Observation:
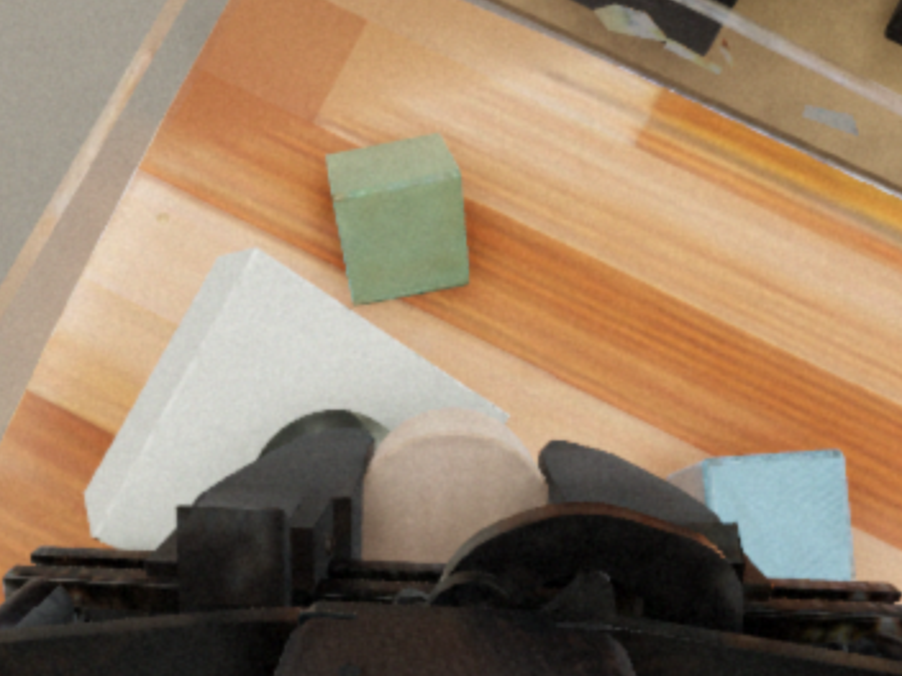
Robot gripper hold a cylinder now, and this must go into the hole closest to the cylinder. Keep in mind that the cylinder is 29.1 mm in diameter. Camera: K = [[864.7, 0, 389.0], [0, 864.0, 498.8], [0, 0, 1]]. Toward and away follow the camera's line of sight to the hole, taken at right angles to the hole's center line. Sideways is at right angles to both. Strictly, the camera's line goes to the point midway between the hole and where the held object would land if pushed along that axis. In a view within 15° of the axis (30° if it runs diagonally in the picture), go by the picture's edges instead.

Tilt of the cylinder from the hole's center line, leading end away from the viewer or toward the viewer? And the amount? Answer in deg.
22° away
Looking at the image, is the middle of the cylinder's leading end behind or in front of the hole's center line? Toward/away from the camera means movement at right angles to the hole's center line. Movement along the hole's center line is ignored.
behind
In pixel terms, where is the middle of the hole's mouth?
x=333, y=496
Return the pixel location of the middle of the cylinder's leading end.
x=451, y=493
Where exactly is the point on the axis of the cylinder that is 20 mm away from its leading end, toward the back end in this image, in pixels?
x=452, y=521
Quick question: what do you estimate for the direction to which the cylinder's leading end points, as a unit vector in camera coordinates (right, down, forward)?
[0.06, -0.21, 0.98]
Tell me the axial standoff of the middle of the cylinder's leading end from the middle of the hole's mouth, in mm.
9
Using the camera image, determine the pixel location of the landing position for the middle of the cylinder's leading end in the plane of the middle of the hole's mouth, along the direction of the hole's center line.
x=429, y=482
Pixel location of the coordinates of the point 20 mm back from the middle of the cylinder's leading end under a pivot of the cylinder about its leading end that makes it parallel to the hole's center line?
x=508, y=521
